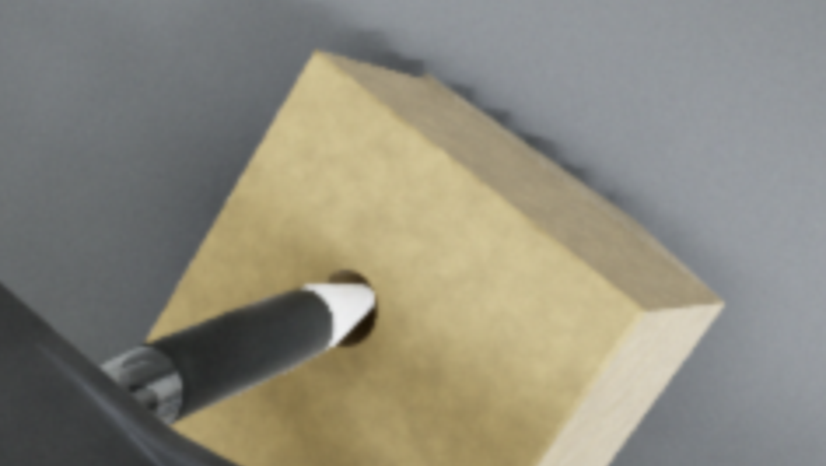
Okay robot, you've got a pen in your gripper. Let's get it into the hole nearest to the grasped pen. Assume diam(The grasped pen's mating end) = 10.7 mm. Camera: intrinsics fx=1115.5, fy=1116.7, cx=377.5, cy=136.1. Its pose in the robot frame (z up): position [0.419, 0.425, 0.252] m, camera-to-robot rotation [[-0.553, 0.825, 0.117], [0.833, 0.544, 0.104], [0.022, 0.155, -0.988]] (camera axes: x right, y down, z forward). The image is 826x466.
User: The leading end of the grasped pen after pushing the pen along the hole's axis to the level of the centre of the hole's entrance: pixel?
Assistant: (371, 296)

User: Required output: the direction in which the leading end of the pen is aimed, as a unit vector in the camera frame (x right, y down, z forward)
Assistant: [0.48, -0.08, 0.87]

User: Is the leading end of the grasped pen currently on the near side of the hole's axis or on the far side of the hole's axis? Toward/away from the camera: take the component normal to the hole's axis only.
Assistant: Near side

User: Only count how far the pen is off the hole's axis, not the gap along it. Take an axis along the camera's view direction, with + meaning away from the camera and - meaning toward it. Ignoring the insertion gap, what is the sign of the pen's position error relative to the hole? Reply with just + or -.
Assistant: -

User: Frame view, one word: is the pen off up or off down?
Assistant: up

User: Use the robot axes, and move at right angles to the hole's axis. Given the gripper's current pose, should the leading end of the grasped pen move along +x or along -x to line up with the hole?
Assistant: +x

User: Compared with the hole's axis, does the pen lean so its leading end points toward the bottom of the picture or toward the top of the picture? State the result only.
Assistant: Up

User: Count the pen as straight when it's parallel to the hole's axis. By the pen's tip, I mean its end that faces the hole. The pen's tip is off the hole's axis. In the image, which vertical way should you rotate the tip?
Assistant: Down

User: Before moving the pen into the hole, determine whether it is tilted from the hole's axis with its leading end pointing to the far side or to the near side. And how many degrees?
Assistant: 3° to the far side

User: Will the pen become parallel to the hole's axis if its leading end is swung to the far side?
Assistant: No

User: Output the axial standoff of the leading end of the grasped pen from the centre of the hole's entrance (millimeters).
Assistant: 2.2

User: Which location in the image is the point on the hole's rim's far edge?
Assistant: (314, 309)

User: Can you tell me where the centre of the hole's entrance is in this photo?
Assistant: (345, 307)

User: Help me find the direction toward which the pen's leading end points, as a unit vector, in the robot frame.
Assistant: [-0.23, 0.45, -0.87]

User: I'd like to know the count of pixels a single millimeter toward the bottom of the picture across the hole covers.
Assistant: 6.0

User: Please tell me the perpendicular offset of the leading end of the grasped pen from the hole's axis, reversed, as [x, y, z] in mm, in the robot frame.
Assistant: [4.7, -2.2, -2.4]

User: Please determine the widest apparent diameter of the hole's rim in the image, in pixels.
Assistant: 77

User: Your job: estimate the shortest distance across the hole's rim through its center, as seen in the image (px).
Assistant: 63

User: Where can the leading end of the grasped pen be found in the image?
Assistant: (364, 297)
